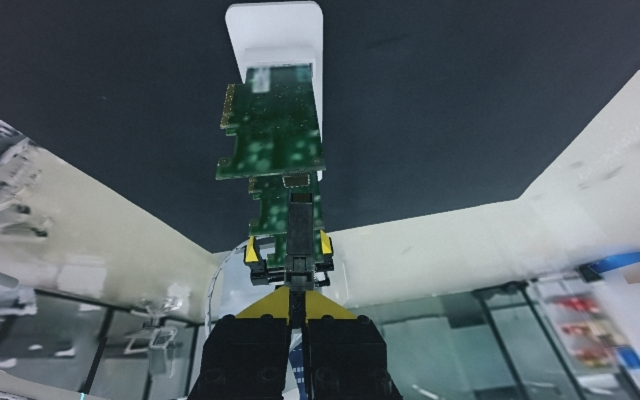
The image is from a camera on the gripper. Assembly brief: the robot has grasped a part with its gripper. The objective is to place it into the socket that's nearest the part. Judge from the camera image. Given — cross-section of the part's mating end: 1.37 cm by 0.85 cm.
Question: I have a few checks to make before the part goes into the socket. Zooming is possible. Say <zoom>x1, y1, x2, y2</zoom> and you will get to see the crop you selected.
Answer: <zoom>260, 170, 380, 290</zoom>
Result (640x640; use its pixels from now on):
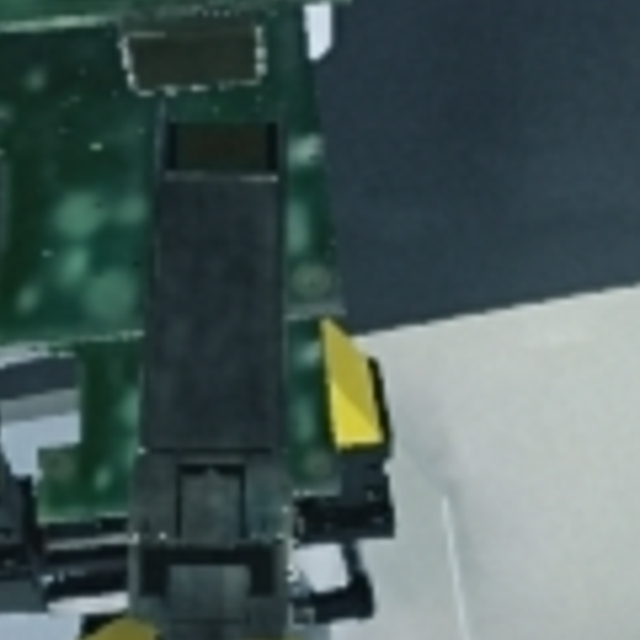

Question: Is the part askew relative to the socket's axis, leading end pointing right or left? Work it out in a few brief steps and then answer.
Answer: Leading end at (223, 116)
50 mm back along its center line: (209, 584)
If it were straight, that would be at (259, 580)
The difference has a component of 50.4 px left
At about 11.6 px/mm, that's 50.4 / 11.6 = 4.3 mm
Its back end leans asin(4.3 / 50) = 5° that way, so its leading end points right
So: Right

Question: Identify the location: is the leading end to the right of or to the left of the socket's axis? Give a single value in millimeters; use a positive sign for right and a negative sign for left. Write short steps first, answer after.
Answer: Leading end at (223, 116), socket at (194, 59)
Gap along the axis ≈ 7.9 mm
Pushed straight in, it lands at (219, 59)
Its miss has a component of 24.7 px right
Scale that way ≈ 9.0 px/mm
Offset = 24.7 / 9.0 = 2.7 mm
So: 2.7

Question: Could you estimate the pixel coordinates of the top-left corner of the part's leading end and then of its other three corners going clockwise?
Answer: (157, 91), (287, 93), (285, 139), (162, 137)

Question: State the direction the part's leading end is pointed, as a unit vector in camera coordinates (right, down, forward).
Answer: [-0.02, -0.83, 0.56]

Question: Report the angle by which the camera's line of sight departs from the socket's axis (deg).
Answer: 51°

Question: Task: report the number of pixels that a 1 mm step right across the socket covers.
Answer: 9.0

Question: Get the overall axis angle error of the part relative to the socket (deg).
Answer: 5°

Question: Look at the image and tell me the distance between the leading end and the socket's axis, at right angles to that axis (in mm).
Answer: 2.7 mm
